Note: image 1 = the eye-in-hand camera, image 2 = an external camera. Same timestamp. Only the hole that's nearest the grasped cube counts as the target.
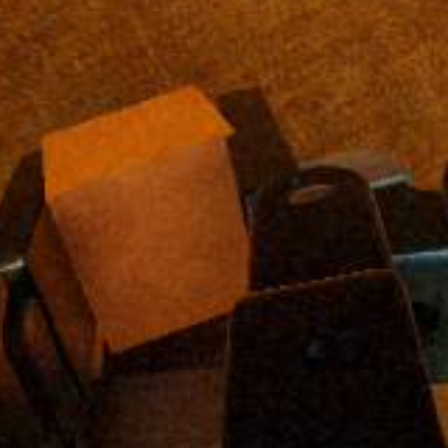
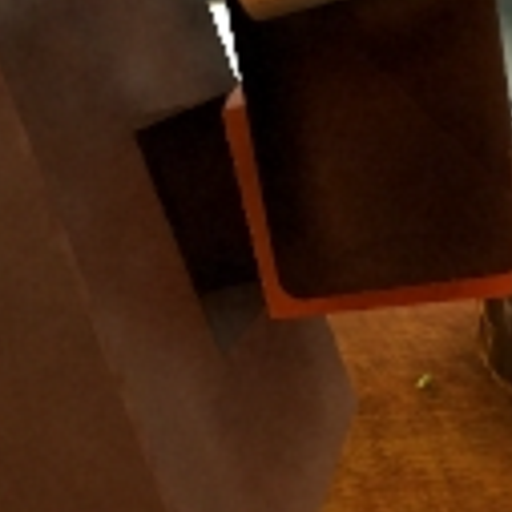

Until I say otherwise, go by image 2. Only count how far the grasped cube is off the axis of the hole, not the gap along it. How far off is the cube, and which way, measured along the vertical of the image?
1.8 mm toward the top
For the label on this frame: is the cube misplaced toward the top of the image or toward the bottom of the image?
Top
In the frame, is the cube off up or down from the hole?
up
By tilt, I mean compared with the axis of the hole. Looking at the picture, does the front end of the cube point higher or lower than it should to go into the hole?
higher
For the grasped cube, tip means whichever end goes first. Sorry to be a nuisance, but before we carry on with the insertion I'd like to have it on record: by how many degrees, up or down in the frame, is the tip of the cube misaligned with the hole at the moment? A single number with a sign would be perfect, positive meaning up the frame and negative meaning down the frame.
+8°
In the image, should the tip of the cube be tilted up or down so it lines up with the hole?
down
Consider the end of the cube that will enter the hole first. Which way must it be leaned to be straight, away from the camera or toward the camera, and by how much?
Away from the camera, 13°
